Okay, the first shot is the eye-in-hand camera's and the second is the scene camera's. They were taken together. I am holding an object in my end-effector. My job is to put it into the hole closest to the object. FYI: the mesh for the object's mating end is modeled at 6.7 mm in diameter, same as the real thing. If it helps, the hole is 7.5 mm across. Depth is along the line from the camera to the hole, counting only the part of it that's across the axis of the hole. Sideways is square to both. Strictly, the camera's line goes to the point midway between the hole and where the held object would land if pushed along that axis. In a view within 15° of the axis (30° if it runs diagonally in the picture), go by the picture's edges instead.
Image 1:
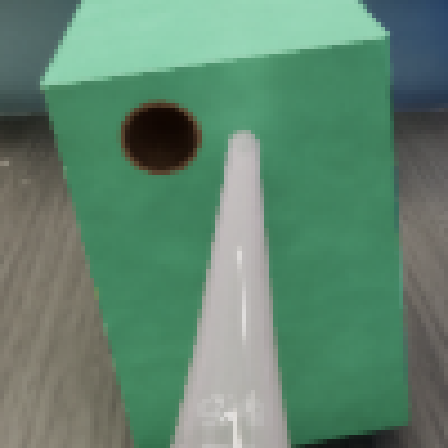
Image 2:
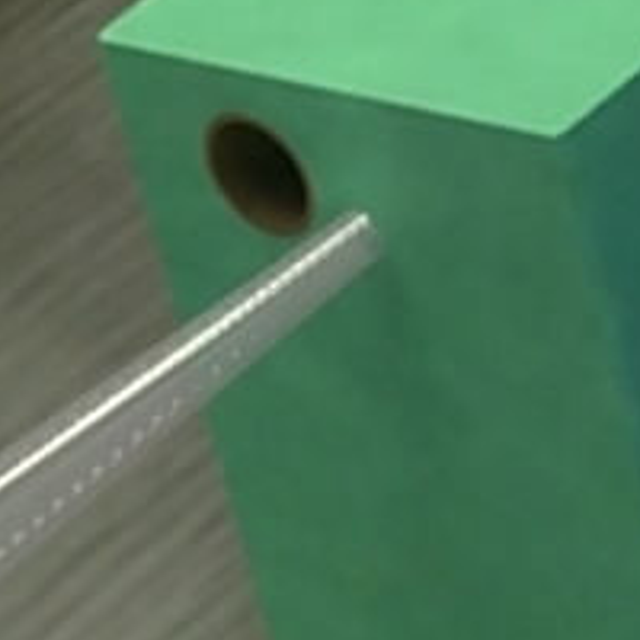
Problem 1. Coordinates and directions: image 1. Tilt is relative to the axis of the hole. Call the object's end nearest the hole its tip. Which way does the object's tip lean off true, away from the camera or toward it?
Toward

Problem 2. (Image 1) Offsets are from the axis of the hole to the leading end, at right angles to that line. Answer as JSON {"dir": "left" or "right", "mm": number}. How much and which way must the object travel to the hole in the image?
{"dir": "left", "mm": 8.8}

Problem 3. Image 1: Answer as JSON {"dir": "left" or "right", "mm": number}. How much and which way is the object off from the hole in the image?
{"dir": "right", "mm": 8.8}

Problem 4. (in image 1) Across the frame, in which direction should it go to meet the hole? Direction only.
left

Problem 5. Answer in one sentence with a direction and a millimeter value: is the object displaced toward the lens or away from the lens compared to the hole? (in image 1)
It is displaced 1.0 mm away from the lens.

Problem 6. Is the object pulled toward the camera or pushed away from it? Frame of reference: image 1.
pushed

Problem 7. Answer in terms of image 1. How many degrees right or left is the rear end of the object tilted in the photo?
6° left.

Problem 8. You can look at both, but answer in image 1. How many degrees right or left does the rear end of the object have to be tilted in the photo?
6° right.

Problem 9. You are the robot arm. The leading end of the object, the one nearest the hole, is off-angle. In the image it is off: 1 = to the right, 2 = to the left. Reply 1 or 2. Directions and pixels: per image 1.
1
